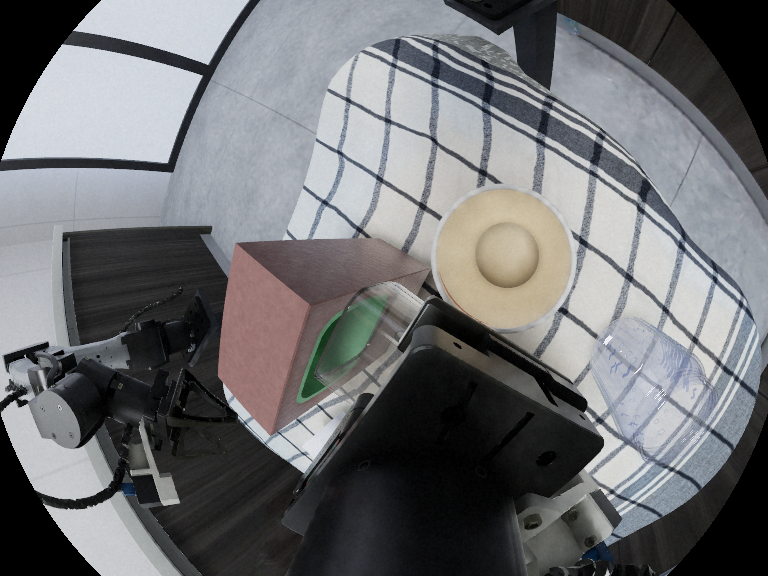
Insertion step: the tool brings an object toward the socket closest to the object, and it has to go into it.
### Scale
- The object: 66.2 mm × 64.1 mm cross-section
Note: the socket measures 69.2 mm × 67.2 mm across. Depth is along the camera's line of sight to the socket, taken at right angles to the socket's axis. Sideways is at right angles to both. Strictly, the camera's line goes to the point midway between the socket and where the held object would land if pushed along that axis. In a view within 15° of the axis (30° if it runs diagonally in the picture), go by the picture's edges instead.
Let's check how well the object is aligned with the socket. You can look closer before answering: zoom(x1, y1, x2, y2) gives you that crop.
zoom(170, 200, 460, 490)
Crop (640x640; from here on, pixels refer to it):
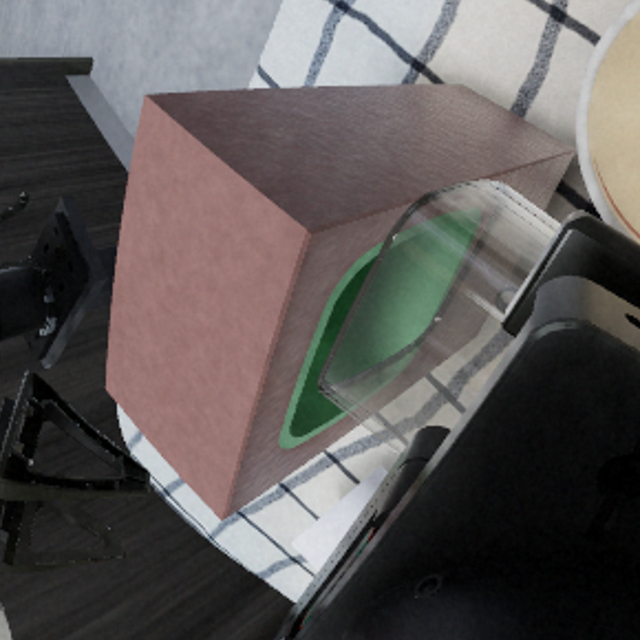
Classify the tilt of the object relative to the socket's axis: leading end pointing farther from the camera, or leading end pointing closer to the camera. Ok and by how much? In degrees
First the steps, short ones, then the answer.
If it were straight, the object would be seen about 72° from end-on
It's seen about 72° from end-on
Its back end leans 72 - 72 = 0°
Final answer: 0°
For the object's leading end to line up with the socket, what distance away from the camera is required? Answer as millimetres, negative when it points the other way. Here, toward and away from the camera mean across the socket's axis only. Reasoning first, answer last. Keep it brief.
Leading end at (417, 283), socket at (385, 328)
Gap along the axis ≈ 3.2 mm
Pushed straight in, it lands at (408, 277)
Its miss has a component of 12.3 px closer to the camera
Scale that way ≈ 1.16 px/mm
Offset = 12.3 / 1.16 = 10.6 mm
Final answer: 10.6
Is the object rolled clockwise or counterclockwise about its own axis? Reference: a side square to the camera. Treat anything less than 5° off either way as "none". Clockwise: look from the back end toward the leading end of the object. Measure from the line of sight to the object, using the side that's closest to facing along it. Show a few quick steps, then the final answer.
Across its leading end, its midline runs from (369, 372) to (474, 179)
Square to the camera, that would run from (344, 379) to (490, 188)
So it's rolled about 26° counterclockwise
Final answer: Counterclockwise
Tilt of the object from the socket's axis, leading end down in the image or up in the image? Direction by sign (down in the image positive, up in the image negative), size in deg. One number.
-1
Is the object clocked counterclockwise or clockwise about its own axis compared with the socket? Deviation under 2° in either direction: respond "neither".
Clockwise
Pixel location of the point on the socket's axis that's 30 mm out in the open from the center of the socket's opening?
(468, 390)
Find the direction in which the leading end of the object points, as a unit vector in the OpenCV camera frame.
[-0.79, -0.53, 0.32]
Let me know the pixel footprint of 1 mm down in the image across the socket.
3.4
